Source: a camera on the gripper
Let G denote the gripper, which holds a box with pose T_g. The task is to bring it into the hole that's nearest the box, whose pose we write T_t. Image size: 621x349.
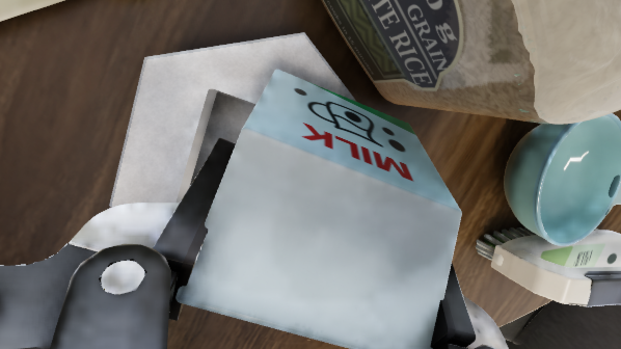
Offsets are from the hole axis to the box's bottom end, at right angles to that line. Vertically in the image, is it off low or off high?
High
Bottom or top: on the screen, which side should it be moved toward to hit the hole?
bottom
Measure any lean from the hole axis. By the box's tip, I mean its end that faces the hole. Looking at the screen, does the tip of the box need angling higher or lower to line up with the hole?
Lower
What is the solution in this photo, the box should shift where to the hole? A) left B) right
A
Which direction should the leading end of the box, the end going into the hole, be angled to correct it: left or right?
left
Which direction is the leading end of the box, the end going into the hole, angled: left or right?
right
